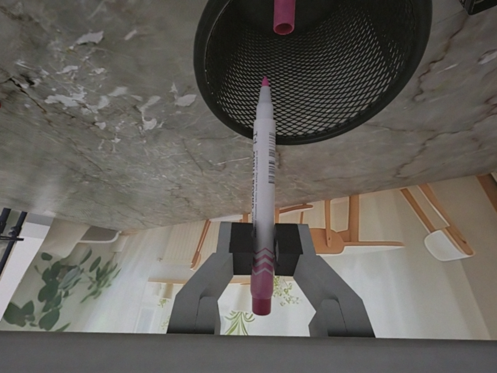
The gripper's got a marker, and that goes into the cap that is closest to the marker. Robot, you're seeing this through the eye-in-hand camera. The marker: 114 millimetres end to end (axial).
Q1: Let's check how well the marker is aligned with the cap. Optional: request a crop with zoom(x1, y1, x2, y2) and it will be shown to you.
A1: zoom(140, 0, 340, 200)
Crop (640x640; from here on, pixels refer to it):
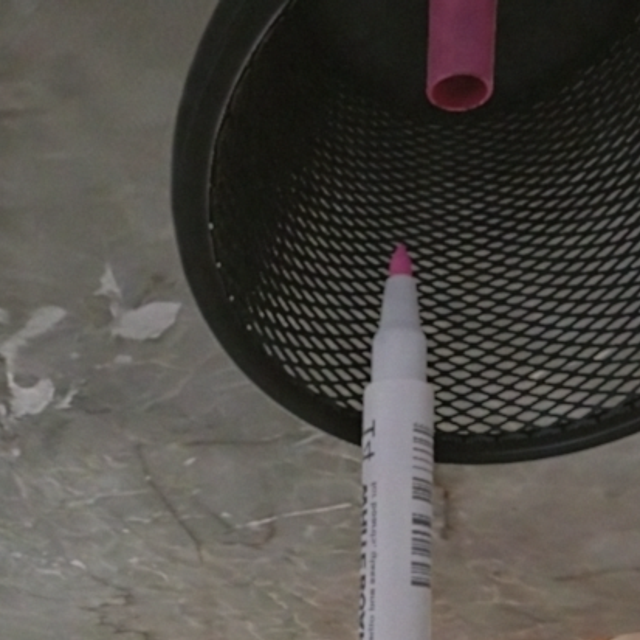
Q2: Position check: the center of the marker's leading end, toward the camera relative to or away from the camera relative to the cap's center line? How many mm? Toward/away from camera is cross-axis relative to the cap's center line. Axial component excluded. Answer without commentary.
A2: 8 mm toward
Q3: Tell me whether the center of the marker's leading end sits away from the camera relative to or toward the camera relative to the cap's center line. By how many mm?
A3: 8 mm toward
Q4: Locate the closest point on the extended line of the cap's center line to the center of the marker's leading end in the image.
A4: (452, 264)
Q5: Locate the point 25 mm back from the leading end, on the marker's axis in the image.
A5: (398, 396)
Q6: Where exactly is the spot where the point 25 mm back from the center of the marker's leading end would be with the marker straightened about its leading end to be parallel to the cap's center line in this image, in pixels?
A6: (395, 405)
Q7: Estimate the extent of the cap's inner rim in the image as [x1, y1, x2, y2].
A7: [431, 74, 487, 108]
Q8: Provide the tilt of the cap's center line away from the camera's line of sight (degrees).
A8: 60
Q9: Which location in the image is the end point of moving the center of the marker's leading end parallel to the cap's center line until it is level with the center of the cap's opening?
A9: (407, 62)
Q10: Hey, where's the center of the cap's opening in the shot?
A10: (459, 92)
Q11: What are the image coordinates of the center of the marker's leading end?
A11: (401, 246)
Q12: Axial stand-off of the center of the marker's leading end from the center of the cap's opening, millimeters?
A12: 28 mm
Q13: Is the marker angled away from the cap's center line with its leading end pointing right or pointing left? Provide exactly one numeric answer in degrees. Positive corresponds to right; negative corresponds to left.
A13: -1
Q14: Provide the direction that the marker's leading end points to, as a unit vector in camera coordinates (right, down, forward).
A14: [0.02, -0.99, 0.11]
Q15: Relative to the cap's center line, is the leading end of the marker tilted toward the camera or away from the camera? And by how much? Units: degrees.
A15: 11° away
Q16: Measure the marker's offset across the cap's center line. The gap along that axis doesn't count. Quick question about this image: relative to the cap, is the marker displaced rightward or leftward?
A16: It's displaced leftward.
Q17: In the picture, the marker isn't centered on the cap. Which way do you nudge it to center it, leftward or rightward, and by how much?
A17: Rightward, 8 mm
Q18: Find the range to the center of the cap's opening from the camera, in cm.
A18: 14.7 cm
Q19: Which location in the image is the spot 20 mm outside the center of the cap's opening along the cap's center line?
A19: (454, 217)
